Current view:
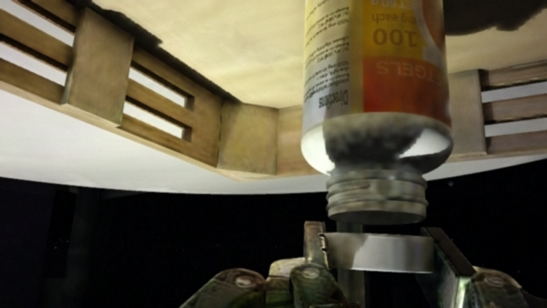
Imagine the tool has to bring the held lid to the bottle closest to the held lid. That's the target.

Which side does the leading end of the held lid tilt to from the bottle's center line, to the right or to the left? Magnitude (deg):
1 degree right

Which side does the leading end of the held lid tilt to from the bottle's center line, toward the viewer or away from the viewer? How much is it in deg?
4 degrees toward

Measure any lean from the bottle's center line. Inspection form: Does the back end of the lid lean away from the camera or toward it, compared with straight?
The back end leans 4° away from the camera.
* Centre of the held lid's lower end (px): [375, 236]
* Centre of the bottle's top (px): [376, 218]
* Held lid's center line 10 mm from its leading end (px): [375, 264]
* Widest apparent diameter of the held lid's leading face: 114 px
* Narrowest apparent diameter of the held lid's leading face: 5 px
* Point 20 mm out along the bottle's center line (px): [377, 275]
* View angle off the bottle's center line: 81 degrees
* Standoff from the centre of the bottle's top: 6.4 mm
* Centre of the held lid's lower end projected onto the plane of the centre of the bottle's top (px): [374, 218]
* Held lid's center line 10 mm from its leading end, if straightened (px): [375, 264]
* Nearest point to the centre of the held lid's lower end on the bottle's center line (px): [376, 236]
